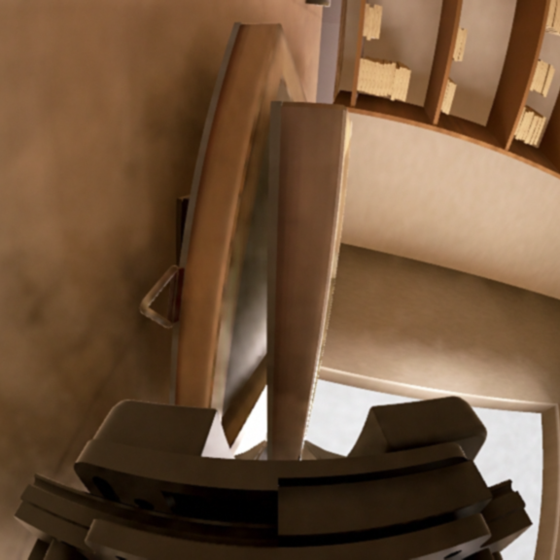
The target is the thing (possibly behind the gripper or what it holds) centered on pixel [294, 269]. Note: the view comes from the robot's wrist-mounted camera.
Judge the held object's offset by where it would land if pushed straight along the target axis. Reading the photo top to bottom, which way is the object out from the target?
Toward the top
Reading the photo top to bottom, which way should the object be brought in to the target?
Toward the bottom
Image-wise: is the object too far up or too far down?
Too far up
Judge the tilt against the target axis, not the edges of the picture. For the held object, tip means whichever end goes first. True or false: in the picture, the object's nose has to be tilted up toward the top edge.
True
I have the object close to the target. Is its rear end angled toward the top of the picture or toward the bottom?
Top
